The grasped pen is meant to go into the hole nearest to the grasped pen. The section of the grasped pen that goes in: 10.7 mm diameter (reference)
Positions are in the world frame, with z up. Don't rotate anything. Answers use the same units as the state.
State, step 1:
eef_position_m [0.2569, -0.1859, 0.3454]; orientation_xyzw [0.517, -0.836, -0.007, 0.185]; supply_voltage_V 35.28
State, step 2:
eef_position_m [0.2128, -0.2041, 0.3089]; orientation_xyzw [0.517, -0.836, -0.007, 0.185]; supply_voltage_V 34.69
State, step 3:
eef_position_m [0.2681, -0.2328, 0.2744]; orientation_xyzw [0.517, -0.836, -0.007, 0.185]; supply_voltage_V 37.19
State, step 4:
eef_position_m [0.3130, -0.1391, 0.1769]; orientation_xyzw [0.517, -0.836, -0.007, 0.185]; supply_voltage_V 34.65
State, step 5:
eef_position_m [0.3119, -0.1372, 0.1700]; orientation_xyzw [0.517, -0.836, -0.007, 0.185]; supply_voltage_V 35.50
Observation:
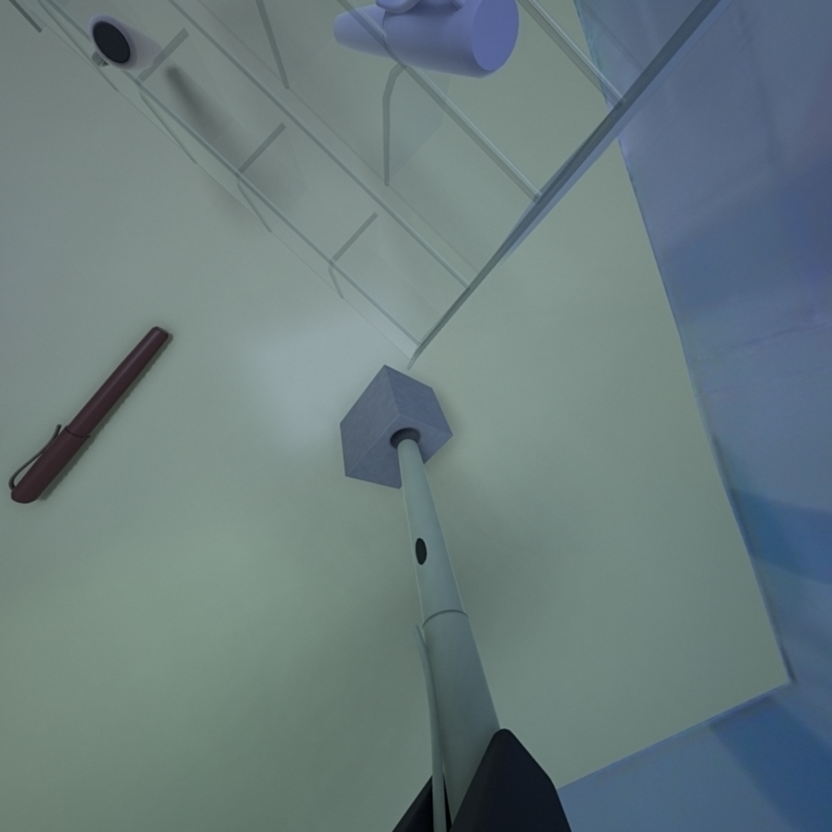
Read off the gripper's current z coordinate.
0.1700 m

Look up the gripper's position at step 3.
[0.2681, -0.2328, 0.2744]
